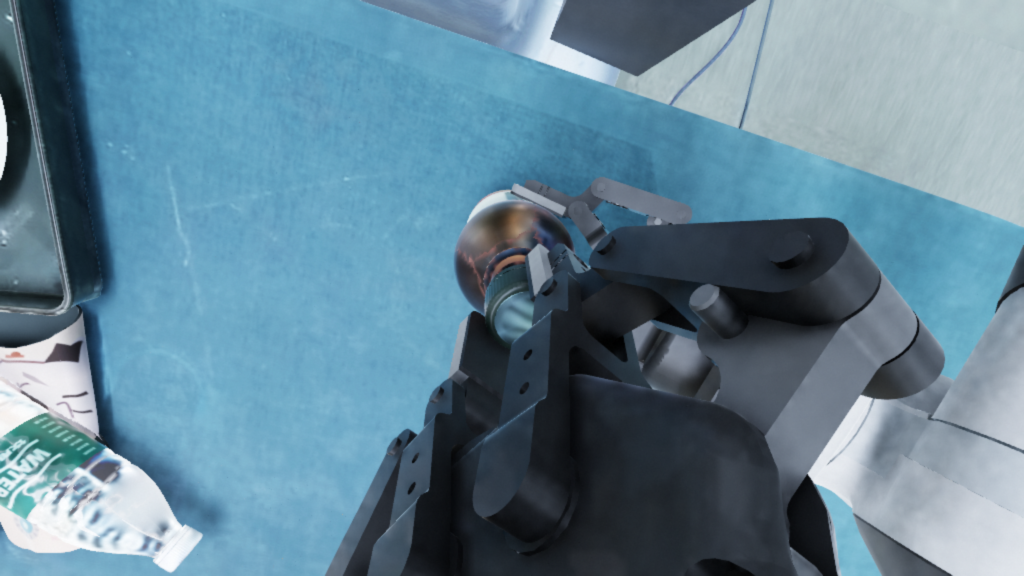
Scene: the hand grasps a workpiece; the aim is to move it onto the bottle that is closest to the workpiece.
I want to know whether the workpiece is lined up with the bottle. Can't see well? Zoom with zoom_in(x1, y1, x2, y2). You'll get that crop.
zoom_in(440, 210, 590, 360)
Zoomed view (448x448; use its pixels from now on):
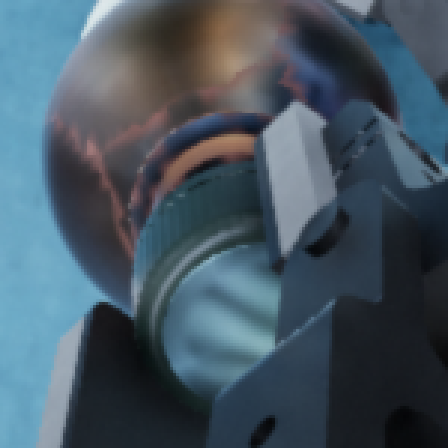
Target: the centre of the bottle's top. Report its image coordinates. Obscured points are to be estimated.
[241, 241]
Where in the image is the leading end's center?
[247, 261]
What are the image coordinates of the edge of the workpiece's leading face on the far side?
[268, 352]
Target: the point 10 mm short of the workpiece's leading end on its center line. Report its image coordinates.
[256, 303]
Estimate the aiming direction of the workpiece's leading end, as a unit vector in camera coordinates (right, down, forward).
[-0.09, -0.48, 0.87]
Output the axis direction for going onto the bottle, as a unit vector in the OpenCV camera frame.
[-0.04, -0.26, 0.96]
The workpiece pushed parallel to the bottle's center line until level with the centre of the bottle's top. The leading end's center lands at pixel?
[238, 222]
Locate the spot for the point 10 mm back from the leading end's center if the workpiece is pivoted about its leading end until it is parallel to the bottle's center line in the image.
[253, 285]
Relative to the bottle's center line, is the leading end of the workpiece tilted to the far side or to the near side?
near side
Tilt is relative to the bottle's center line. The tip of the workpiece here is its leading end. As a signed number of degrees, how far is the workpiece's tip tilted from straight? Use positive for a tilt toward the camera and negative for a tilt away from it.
+14.1°
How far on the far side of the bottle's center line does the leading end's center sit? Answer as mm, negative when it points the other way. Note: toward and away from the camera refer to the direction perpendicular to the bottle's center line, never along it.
-2.8
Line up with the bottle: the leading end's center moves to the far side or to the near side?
far side
